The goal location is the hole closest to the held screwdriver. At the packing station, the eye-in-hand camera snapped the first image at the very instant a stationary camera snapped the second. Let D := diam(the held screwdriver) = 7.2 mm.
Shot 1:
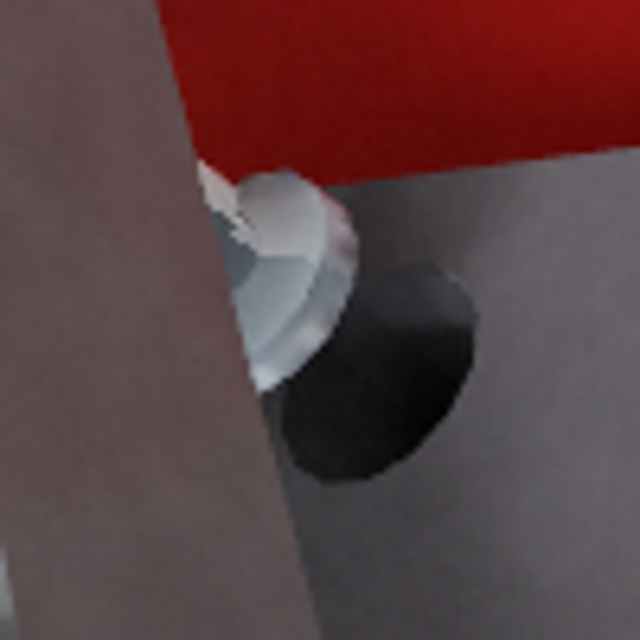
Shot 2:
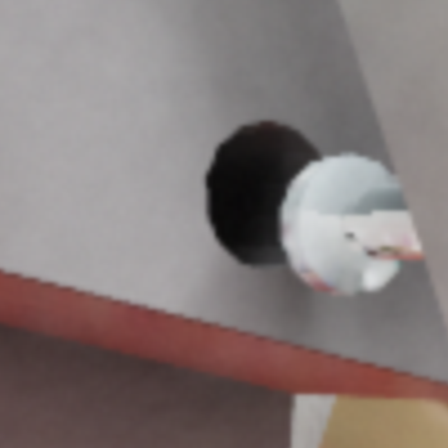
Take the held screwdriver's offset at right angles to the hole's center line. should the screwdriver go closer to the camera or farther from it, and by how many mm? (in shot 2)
closer to the camera, 2 mm

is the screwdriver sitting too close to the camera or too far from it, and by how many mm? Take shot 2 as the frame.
too far from the camera, 2 mm

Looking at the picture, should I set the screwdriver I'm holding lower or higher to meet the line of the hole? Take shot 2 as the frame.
higher
